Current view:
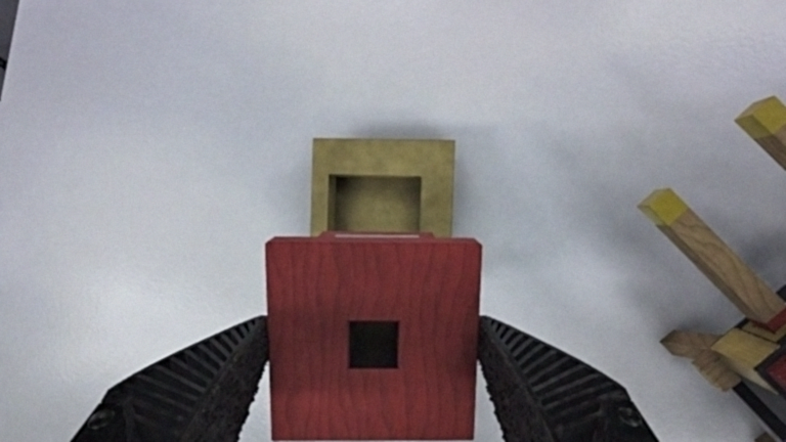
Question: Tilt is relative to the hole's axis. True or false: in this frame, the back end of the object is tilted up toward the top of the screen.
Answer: False
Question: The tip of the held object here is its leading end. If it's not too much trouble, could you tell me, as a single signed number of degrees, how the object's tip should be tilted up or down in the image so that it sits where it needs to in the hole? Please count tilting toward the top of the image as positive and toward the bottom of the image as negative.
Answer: -7°
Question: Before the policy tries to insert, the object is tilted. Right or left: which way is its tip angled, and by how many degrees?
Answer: Left, 7 degrees
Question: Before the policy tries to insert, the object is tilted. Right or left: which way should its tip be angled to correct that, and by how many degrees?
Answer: Right, 7 degrees
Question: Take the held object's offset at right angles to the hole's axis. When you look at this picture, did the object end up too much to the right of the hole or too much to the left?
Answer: right
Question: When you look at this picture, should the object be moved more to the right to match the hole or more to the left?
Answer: left
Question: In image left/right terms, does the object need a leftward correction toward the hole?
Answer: Yes
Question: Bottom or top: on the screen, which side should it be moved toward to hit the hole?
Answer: top
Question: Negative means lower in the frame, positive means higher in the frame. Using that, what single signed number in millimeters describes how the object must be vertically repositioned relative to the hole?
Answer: +30 mm
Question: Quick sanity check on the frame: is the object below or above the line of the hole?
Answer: Below
